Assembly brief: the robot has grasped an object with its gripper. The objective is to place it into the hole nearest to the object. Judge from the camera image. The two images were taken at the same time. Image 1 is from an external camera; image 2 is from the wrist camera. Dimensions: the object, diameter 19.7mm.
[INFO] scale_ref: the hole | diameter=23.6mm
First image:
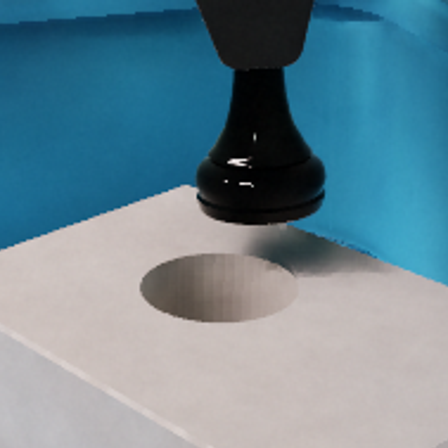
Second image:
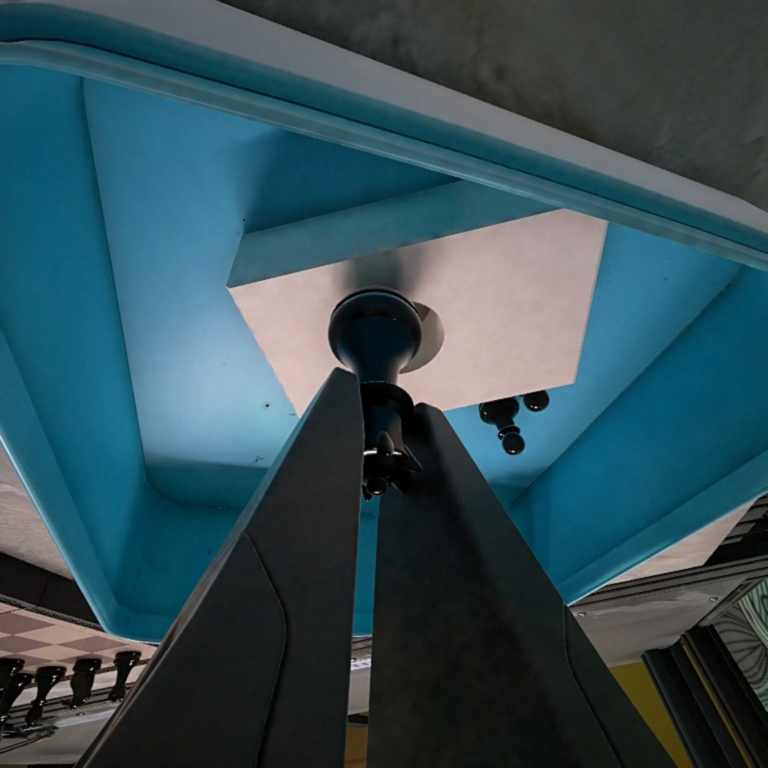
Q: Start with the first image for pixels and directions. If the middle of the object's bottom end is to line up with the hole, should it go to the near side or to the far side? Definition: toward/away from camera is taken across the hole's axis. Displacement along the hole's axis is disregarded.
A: near side

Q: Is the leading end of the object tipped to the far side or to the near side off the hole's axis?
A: near side
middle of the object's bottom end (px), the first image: (260, 206)
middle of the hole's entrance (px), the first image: (218, 286)
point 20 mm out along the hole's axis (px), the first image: (221, 159)
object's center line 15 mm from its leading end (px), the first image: (259, 110)
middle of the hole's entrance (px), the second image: (398, 340)
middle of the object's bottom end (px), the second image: (375, 323)
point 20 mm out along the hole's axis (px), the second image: (410, 397)
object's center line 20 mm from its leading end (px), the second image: (375, 388)
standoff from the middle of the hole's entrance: 8.0 mm
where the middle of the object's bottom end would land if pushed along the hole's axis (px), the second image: (371, 302)
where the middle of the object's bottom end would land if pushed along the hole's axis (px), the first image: (259, 253)

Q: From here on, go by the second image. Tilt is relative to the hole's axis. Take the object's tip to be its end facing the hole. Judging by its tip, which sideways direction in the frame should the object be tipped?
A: Left

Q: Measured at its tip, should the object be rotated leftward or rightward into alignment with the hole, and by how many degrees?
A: Leftward, 5°
